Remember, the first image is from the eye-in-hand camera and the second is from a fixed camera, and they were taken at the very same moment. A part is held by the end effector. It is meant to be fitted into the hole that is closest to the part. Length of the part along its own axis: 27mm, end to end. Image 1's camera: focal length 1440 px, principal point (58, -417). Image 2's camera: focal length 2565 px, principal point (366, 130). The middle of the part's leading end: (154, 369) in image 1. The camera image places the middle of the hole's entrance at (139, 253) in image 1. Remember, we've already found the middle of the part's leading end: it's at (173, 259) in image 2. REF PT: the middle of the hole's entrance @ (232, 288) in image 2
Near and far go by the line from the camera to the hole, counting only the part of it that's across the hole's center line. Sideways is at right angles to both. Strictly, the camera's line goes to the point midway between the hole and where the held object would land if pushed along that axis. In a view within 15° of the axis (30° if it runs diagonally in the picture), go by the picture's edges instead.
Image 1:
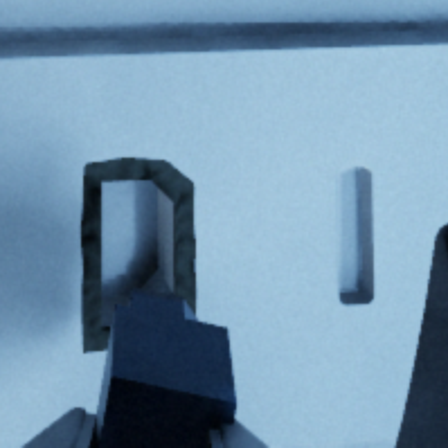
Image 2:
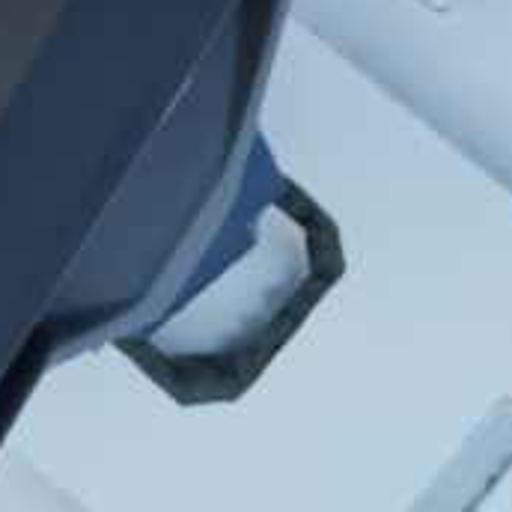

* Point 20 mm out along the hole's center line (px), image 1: (174, 316)
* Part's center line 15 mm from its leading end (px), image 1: (154, 439)
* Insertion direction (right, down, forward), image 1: [-0.15, 0.10, 0.98]
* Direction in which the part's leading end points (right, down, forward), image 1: [0.07, 0.07, 1.00]
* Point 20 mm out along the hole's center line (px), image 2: (233, 246)
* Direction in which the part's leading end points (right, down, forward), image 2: [0.13, 0.35, 0.93]
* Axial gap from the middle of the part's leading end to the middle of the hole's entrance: 22.3 mm
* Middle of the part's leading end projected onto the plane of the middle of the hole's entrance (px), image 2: (178, 305)
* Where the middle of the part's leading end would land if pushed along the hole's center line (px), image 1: (116, 292)
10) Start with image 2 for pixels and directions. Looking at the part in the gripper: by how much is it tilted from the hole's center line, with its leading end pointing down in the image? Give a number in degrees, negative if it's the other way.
+6
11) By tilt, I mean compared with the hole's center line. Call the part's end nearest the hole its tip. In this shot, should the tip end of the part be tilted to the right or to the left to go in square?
It should be tilted to the left.
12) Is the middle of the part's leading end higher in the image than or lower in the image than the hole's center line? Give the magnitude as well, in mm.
Lower, 1.7 mm
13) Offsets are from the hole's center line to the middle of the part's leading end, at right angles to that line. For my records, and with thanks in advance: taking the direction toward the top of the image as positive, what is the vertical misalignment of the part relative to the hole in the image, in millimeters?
-1.7 mm
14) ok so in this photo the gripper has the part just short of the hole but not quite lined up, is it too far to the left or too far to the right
too far to the left
